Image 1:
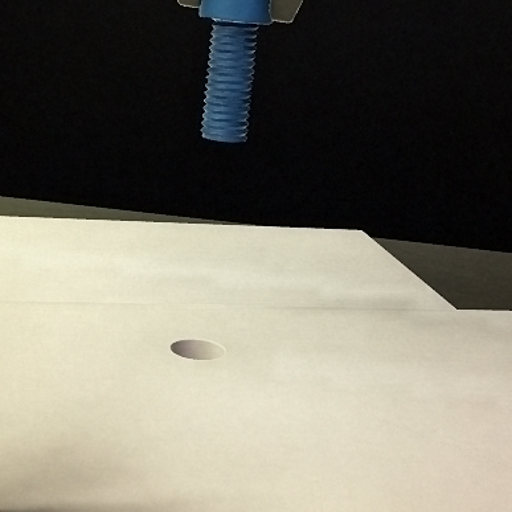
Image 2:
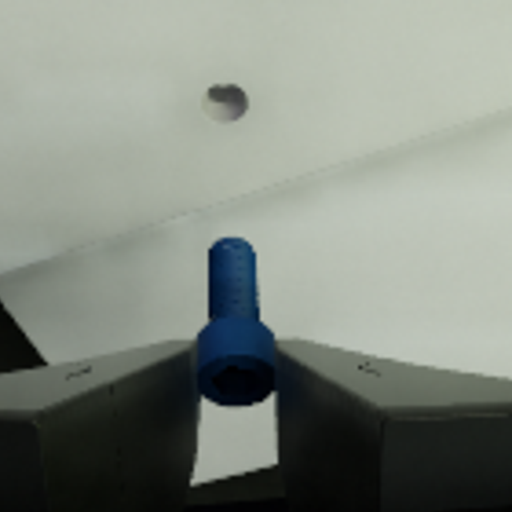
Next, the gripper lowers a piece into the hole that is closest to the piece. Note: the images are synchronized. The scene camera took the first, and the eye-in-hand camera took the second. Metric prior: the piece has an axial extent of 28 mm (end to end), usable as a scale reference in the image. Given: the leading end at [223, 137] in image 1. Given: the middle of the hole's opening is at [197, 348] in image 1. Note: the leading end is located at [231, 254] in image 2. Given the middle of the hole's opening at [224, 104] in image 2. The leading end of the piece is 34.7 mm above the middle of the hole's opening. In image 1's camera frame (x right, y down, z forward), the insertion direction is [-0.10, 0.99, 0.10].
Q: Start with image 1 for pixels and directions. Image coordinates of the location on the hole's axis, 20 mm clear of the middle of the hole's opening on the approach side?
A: [209, 232]
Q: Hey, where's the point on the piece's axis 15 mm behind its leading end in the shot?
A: [232, 51]
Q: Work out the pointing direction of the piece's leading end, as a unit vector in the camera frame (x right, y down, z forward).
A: [-0.11, 0.99, 0.10]
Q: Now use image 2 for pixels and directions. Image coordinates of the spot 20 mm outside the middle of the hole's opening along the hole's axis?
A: [227, 165]
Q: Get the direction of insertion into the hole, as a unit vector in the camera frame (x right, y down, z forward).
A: [-0.08, -0.58, 0.81]
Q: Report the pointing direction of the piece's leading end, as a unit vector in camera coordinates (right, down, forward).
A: [-0.07, -0.59, 0.81]
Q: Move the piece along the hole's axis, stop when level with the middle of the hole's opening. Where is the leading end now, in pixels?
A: [226, 137]
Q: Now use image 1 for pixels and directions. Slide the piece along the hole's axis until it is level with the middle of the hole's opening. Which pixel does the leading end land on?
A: [204, 332]
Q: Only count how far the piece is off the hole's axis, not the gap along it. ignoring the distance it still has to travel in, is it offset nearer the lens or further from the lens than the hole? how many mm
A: further from the lens, 7.9 mm
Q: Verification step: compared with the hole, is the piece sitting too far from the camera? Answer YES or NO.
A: YES
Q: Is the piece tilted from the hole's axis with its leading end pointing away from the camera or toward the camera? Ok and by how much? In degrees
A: 0°
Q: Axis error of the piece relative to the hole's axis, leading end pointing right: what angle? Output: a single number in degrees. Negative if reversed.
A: 0
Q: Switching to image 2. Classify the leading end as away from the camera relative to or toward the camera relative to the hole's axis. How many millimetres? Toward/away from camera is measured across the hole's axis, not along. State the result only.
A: 7.9 mm away
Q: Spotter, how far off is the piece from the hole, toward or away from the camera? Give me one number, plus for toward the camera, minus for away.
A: -7.9 mm
